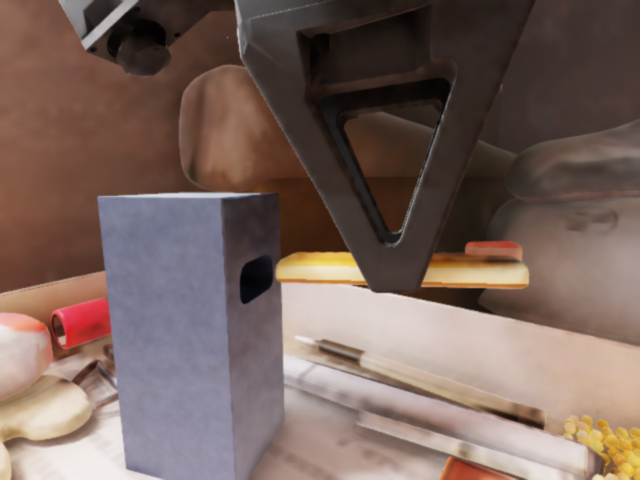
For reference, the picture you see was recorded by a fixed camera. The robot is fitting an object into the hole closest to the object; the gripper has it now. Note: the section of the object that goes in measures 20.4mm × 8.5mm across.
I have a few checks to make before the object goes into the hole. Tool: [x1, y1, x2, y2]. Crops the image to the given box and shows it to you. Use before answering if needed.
[170, 140, 510, 480]
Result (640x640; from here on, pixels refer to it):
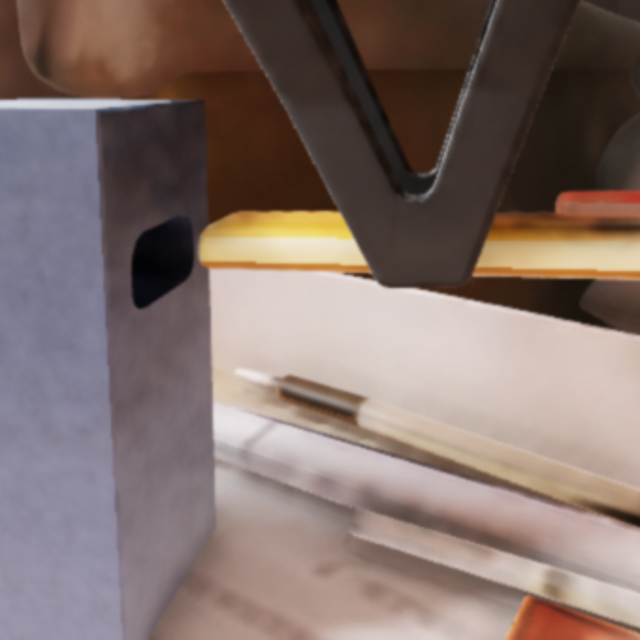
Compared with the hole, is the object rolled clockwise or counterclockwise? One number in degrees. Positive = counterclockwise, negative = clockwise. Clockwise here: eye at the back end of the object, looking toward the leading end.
-1.8
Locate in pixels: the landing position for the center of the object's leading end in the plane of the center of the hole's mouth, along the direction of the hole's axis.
(172, 236)
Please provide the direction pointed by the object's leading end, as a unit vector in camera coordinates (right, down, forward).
[-0.97, 0.01, 0.22]
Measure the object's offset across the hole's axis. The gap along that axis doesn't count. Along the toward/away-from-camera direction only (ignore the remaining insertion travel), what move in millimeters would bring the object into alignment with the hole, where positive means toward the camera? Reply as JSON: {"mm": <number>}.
{"mm": 2.4}
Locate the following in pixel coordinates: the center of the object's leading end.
(212, 239)
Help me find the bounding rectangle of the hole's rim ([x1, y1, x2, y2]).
[131, 214, 194, 308]
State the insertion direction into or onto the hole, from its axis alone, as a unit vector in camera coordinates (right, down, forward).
[-0.96, -0.04, 0.28]
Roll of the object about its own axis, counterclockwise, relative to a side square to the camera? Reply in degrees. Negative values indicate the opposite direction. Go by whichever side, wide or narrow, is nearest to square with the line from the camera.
11.5
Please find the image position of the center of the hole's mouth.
(165, 258)
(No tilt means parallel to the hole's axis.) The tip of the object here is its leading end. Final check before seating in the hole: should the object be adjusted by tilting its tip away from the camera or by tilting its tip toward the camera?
It should be adjusted by tilting its tip 3.3° away from the camera.
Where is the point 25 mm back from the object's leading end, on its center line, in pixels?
(344, 240)
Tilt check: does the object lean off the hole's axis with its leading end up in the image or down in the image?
Down
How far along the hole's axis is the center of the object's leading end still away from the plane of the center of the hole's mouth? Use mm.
8.2 mm
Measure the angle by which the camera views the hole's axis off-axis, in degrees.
64.1
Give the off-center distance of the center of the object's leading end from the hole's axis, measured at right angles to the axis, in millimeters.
4.8
